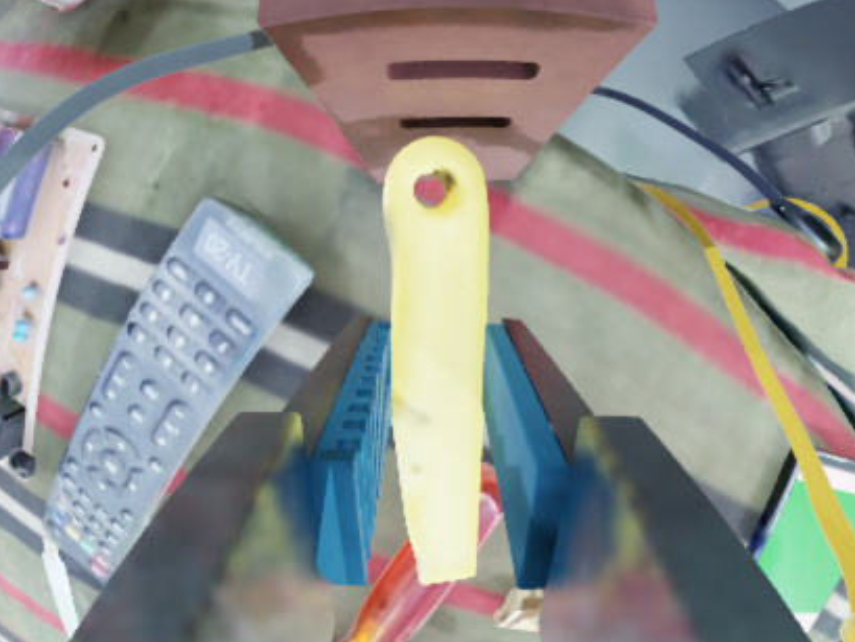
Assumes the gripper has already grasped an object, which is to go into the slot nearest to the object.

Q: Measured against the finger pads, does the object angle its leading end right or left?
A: Left

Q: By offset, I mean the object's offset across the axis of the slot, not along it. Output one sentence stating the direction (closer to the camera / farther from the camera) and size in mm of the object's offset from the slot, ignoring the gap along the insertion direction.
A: The object is 8.1 mm closer to the camera.

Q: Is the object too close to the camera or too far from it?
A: Too close

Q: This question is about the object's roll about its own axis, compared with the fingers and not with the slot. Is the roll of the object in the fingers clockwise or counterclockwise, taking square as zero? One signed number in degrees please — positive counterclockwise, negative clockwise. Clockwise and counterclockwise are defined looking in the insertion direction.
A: -21.1

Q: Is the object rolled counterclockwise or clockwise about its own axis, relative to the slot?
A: Clockwise

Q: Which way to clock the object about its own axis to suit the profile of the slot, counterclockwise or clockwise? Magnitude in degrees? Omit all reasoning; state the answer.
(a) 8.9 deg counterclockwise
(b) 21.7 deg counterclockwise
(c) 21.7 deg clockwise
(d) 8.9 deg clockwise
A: b

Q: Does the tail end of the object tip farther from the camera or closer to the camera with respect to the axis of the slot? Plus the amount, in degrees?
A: Farther, 0.7 deg

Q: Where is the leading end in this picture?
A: (436, 137)

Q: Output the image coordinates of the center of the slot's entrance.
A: (455, 122)

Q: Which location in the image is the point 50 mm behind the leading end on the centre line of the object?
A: (441, 410)

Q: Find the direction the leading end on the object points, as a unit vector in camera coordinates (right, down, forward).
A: [-0.02, -0.93, -0.37]

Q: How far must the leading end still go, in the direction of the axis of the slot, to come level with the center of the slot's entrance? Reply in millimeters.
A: 5.5 mm

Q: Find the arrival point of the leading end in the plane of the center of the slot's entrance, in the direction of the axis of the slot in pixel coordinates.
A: (435, 109)
